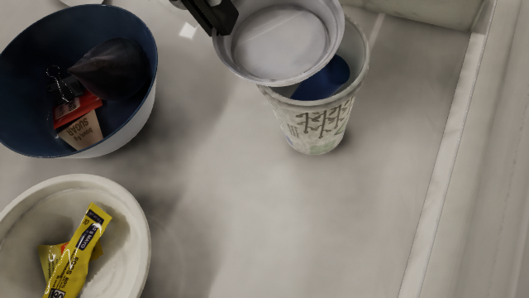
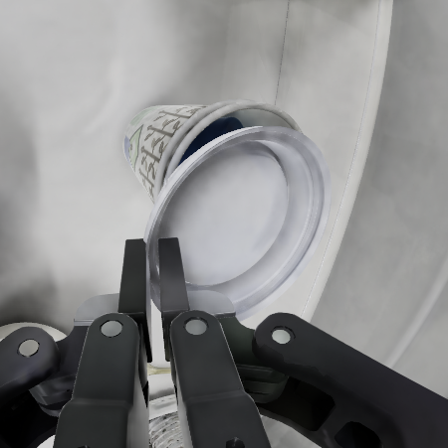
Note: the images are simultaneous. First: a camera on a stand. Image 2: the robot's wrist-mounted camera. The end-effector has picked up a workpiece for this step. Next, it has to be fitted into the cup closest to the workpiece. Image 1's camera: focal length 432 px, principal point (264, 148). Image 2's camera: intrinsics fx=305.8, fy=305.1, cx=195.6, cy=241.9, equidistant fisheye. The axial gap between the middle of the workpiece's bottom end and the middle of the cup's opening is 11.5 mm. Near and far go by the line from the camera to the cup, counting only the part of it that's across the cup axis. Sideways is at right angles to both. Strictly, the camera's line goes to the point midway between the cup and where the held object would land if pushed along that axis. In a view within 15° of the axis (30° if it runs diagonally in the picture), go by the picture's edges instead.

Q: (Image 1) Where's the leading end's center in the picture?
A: (280, 43)
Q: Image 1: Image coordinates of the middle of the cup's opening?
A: (308, 52)
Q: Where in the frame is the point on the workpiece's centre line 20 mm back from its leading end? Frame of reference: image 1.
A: (277, 25)
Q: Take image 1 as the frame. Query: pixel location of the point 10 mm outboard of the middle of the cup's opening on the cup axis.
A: (307, 43)
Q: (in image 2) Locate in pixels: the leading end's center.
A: (227, 219)
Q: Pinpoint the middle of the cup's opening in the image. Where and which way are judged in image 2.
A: (248, 193)
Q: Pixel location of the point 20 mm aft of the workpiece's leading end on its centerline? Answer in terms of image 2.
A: (254, 241)
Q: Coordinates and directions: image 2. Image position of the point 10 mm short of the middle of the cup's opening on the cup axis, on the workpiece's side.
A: (260, 200)
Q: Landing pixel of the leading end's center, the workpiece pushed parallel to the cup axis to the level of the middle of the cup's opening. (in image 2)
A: (213, 209)
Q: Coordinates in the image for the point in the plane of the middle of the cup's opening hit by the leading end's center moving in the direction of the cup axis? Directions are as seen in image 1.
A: (281, 53)
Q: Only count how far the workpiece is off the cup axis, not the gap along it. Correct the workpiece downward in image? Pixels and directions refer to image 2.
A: No
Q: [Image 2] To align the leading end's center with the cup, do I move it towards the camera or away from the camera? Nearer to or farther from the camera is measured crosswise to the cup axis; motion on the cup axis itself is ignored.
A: Away
